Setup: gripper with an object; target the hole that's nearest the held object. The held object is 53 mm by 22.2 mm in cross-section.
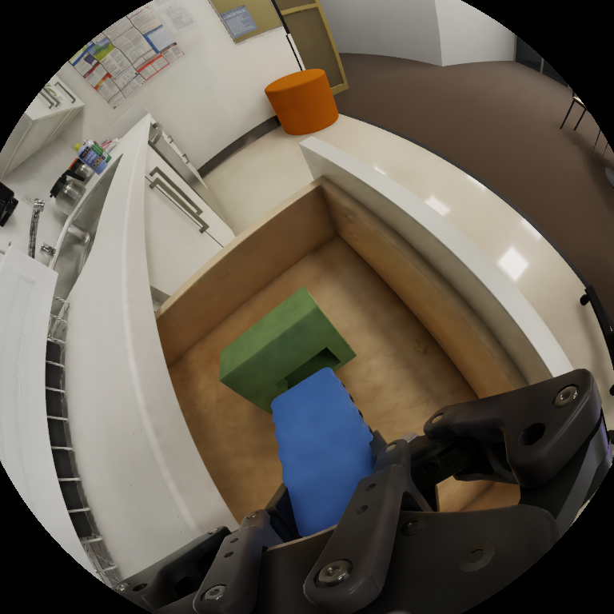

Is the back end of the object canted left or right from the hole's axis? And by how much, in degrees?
Left, 1°
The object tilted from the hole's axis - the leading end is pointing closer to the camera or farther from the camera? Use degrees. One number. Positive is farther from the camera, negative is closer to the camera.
10
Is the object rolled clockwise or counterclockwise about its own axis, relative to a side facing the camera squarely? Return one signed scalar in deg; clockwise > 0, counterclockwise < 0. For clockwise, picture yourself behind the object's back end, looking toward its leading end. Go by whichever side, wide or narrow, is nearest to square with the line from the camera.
-17
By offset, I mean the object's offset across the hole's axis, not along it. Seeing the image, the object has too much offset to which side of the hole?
The left
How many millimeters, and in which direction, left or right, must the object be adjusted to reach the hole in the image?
6 mm, right
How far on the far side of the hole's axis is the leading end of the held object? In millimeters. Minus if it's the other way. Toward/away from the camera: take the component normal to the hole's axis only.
-5
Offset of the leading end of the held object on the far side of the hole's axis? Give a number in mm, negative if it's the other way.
-5
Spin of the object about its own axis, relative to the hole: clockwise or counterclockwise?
Clockwise
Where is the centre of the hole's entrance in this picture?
x=308, y=373
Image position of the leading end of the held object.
x=306, y=391
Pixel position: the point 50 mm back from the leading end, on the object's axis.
x=324, y=440
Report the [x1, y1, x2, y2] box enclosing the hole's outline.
[274, 346, 341, 396]
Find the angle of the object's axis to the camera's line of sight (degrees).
40°
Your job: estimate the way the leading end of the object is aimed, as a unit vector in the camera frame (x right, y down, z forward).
[-0.21, -0.29, 0.93]
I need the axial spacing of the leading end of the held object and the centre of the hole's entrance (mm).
22 mm
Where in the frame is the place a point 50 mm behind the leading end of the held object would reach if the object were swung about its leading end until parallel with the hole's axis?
x=328, y=447
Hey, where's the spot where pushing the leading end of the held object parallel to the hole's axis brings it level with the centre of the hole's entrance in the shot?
x=299, y=372
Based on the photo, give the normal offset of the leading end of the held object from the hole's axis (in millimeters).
8 mm
